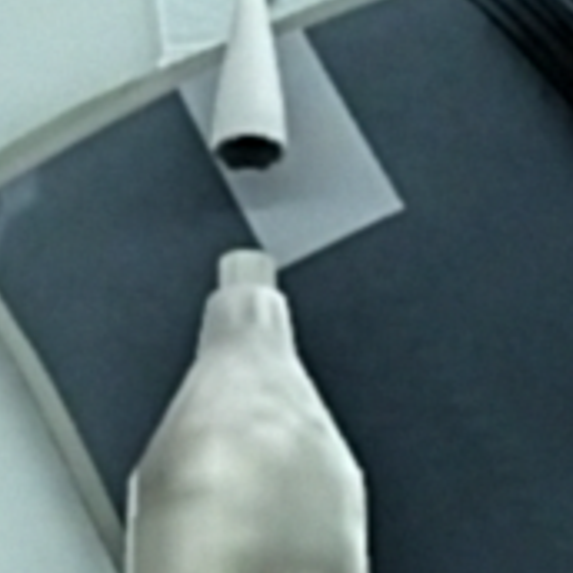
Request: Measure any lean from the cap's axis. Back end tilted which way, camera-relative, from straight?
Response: Toward the camera.
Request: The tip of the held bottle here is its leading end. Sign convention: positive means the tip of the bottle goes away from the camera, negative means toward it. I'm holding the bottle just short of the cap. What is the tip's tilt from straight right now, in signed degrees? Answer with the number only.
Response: 2
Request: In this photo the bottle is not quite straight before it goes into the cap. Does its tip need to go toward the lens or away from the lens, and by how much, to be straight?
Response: Toward the lens, 2°
